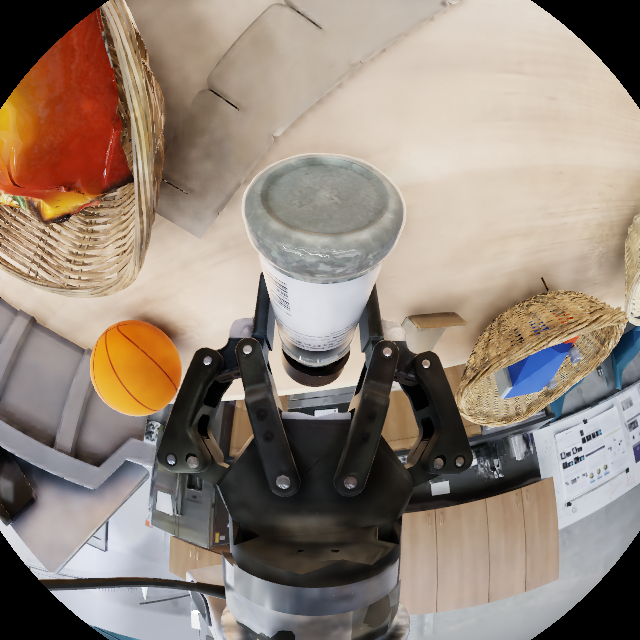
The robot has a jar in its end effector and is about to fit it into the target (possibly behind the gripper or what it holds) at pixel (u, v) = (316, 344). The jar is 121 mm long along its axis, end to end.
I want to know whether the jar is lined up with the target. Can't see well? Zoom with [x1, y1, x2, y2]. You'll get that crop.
[140, 90, 510, 460]
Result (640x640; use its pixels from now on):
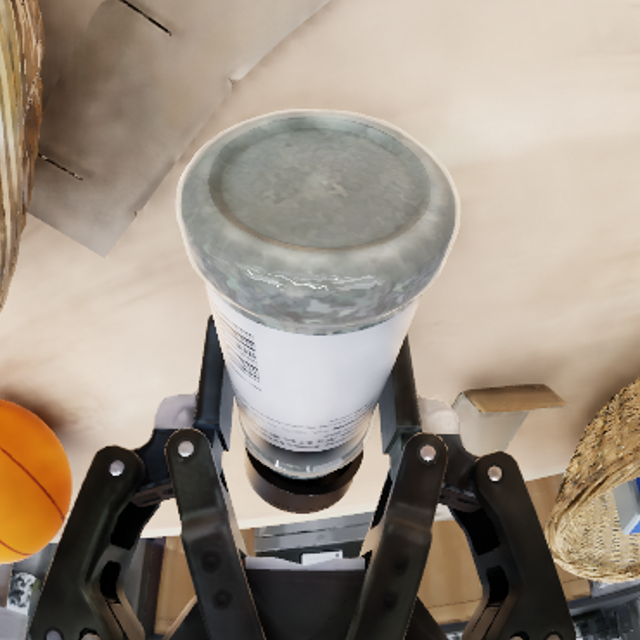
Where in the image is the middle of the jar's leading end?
[303, 428]
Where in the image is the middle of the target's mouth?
[305, 440]
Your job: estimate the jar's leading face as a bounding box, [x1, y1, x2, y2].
[251, 381, 355, 479]
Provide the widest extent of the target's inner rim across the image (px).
103 px
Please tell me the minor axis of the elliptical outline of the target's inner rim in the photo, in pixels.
84 px
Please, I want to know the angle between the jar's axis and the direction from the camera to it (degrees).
20.4°
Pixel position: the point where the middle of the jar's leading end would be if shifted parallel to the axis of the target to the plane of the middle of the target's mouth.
[300, 440]
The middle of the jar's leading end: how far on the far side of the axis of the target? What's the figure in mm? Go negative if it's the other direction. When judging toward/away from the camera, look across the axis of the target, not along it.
-0.5
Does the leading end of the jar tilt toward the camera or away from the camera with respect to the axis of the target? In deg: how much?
Away, 14.8°
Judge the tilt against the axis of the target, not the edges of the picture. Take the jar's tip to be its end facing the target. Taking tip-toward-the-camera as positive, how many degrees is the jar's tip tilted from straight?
-14.8 degrees
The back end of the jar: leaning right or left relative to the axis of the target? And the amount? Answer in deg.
Left, 3.5°
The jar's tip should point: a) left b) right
a
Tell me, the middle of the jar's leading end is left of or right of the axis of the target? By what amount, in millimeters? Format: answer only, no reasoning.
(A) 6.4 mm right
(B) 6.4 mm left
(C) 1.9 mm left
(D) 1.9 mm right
C
